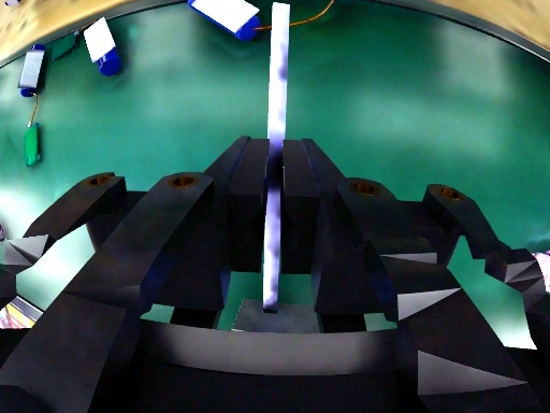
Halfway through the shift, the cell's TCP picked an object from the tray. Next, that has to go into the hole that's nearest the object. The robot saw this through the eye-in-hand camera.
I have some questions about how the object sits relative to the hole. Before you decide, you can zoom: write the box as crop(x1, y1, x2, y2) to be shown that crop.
crop(200, 230, 310, 340)
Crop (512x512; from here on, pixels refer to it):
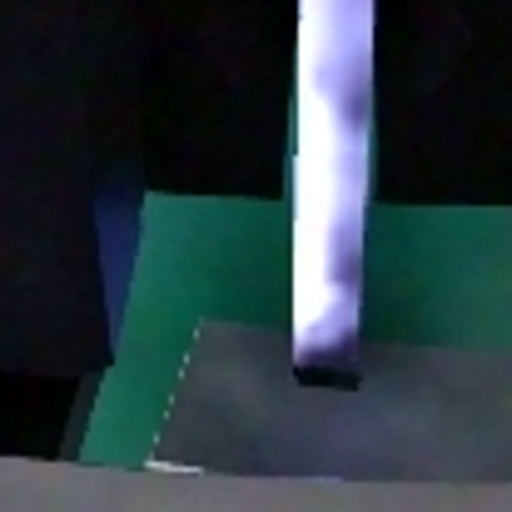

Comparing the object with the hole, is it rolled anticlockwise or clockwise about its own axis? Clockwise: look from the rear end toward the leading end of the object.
Anticlockwise

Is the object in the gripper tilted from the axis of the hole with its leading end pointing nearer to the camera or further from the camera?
Nearer

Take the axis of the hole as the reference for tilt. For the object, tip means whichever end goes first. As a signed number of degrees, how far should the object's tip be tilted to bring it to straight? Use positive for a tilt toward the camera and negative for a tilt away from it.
-4°

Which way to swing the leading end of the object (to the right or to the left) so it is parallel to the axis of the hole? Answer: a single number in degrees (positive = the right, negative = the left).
0

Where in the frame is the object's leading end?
x=325, y=359

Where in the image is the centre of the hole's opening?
x=326, y=378

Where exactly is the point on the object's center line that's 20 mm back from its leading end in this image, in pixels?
x=330, y=205

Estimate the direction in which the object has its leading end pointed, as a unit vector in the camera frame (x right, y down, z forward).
[-0.04, 0.95, 0.30]

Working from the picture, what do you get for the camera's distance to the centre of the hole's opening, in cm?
14.1 cm

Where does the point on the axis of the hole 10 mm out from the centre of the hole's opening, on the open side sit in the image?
x=328, y=311

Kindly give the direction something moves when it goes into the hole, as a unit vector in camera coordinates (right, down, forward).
[-0.03, 0.93, 0.37]

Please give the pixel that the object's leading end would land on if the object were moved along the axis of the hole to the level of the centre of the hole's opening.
x=324, y=377

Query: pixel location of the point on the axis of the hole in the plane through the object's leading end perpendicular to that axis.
x=326, y=361
